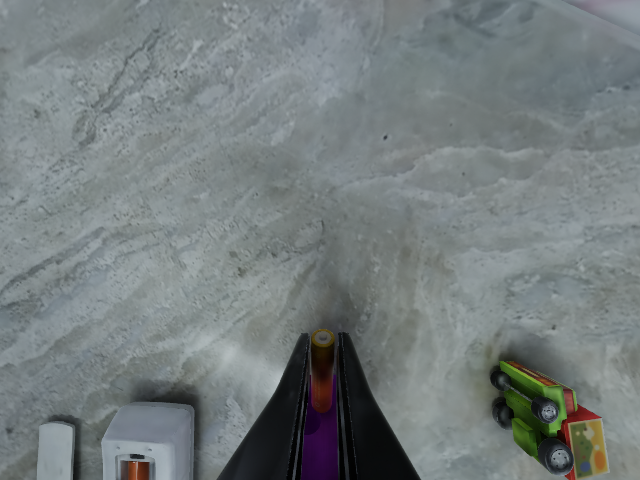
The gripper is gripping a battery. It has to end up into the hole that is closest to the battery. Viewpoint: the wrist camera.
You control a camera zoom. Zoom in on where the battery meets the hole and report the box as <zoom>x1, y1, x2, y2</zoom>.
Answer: <zoom>270, 330, 400, 460</zoom>
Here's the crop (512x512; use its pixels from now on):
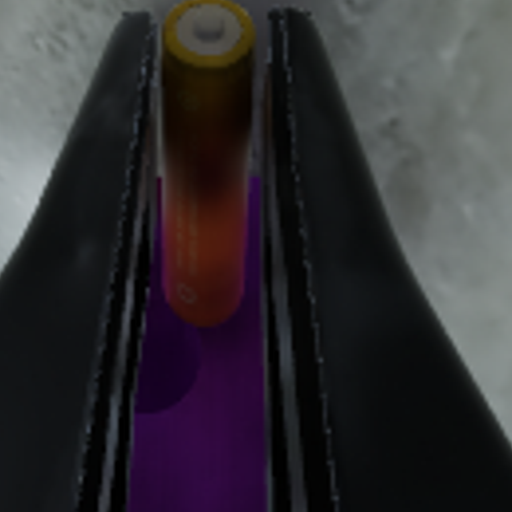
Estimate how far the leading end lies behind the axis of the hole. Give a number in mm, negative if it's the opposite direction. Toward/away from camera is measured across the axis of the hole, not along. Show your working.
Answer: Leading end at [203, 285], hole at [148, 352]
Gap along the axis ≈ 2.3 mm
Pushed straight in, it lands at [203, 299]
Its miss has a component of 53.4 px away from the viewer
Scale that way ≈ 8.33 px/mm
Offset = 53.4 / 8.33 = 6.4 mm
Final answer: +6.4
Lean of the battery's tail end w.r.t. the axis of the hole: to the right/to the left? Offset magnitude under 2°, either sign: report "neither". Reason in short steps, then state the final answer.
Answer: Leading end at [203, 285]
30 mm back along its center line: [207, 114]
If it were straight, that would be at [209, 90]
The difference has a component of 2.8 px to the left
At about 8.43 px/mm, that's 2.8 / 8.43 = 0.3 mm
Its tail end leans asin(0.3 / 30) = 1° that way, so its leading end points to the right
Final answer: neither
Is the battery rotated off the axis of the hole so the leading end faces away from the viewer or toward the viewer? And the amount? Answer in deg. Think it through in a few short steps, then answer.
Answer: If it were straight, the battery would be seen about 38° from end-on
It's seen about 31° from end-on
Its tail end leans 38 - 31 = 7° toward the viewer, so its leading end points away from the viewer
Final answer: away, 7°
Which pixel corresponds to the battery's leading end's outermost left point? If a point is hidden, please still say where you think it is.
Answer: [163, 285]
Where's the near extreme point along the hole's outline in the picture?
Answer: [145, 413]
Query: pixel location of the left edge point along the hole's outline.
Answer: [94, 351]
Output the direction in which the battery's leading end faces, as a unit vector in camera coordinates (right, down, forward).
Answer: [-0.01, 0.94, 0.35]
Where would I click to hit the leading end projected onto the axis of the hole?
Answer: [148, 337]
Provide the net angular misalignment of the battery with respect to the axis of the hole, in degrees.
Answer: 7°
